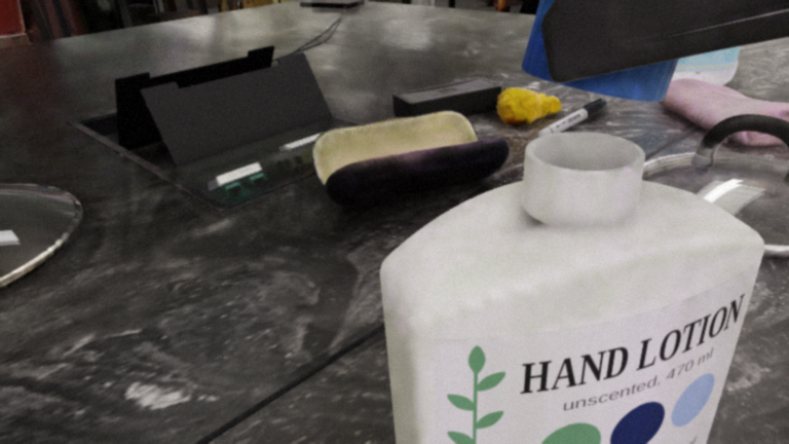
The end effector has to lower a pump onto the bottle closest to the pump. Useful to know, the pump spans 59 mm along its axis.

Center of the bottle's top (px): (583, 150)
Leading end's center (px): (589, 84)
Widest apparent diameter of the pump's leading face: 146 px
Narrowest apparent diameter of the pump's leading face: 15 px
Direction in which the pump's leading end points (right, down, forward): [-0.18, 0.91, 0.38]
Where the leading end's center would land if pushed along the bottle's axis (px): (582, 153)
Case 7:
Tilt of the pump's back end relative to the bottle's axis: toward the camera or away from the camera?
Away
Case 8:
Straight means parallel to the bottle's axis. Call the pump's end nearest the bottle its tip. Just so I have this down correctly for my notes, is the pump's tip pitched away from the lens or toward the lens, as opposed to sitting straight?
Toward
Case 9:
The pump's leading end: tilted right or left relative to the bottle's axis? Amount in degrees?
11 degrees left
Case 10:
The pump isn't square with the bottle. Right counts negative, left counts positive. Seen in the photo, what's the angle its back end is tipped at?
-11°
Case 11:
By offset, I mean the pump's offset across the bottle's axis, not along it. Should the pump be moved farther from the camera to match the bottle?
Yes
